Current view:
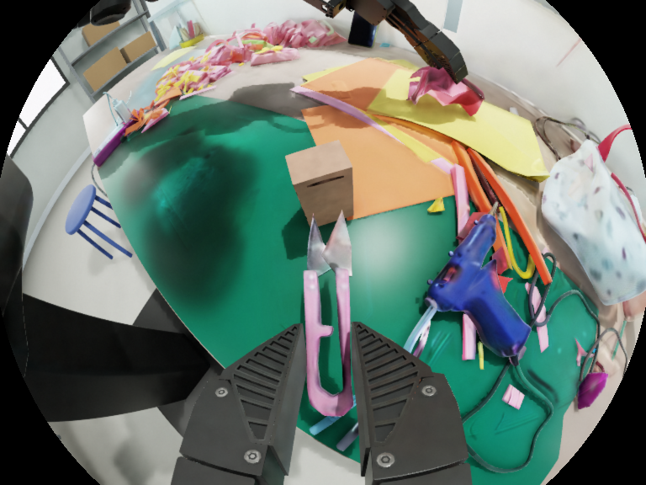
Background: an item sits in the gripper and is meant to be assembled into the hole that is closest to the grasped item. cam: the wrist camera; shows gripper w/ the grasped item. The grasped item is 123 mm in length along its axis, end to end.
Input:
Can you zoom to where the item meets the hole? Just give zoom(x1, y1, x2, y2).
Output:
zoom(240, 170, 450, 380)
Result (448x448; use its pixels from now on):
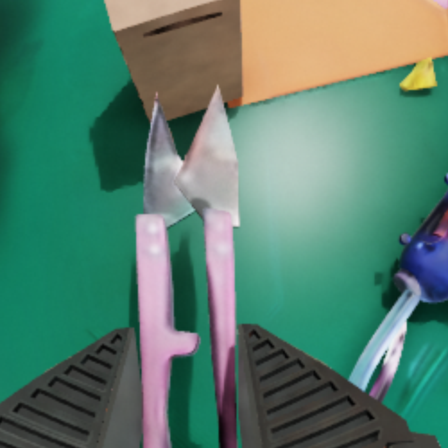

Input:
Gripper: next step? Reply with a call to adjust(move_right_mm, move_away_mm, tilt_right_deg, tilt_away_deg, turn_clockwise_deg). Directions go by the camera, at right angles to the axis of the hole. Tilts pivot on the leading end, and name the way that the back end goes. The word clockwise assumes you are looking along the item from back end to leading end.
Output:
adjust(6.1, -1.0, 13, 8, 0)

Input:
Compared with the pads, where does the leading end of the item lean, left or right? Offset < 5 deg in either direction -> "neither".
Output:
neither

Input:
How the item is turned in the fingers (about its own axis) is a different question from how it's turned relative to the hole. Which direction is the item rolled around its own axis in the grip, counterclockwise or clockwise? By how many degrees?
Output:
6 deg counterclockwise

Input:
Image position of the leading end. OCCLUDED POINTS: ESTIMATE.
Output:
(187,89)

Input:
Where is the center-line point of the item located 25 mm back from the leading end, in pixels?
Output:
(190,159)

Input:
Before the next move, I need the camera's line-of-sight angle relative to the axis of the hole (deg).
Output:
52

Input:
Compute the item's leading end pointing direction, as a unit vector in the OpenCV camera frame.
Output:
[-0.02, -0.87, 0.50]

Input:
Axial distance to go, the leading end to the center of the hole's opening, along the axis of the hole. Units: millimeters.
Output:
24 mm

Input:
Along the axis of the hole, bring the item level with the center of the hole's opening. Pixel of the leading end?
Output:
(166,31)

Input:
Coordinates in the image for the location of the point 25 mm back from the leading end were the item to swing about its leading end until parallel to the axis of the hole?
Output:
(211,159)

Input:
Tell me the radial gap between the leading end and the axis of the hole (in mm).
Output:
6
